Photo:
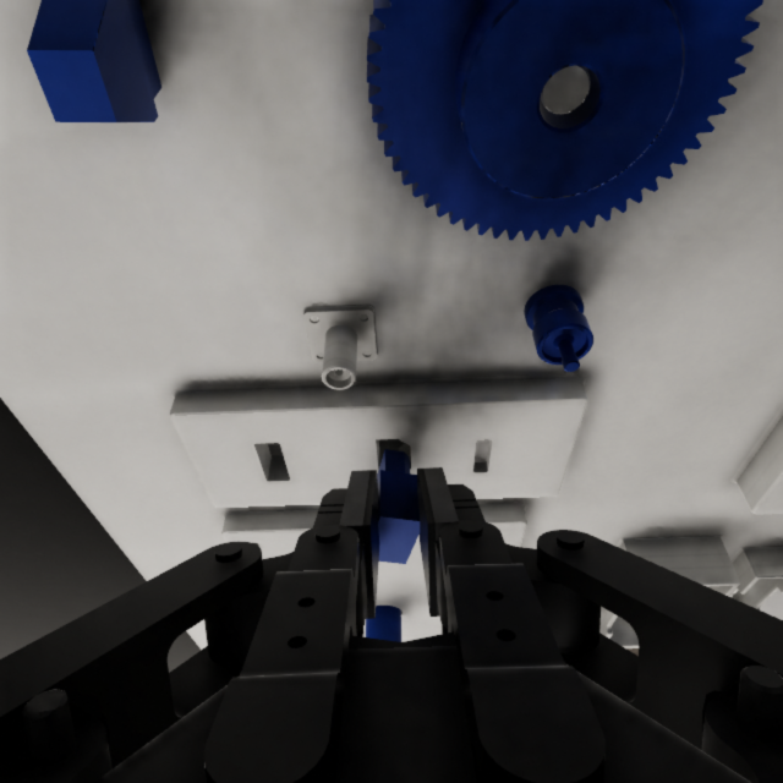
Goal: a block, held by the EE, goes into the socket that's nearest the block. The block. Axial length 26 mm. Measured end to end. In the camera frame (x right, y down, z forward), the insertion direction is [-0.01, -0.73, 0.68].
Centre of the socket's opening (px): x=393, y=458
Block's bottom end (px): x=392, y=468
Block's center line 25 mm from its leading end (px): x=393, y=537
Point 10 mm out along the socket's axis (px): x=394, y=485
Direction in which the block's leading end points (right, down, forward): [-0.02, -0.67, 0.74]
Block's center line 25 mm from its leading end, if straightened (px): x=393, y=542
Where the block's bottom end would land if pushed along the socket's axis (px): x=391, y=465
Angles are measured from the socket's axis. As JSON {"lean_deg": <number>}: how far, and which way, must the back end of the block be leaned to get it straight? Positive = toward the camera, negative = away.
{"lean_deg": -5.1}
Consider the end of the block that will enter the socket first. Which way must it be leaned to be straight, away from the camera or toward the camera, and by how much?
Toward the camera, 5.1°
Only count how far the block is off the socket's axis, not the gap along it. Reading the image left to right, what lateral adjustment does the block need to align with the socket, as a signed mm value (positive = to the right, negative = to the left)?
+0.6 mm
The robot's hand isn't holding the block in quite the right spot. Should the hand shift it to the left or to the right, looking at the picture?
It should shift it to the right.
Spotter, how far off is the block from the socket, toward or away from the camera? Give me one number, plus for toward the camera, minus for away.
-3.6 mm
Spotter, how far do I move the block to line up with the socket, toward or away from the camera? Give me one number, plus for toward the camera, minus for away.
+3.6 mm
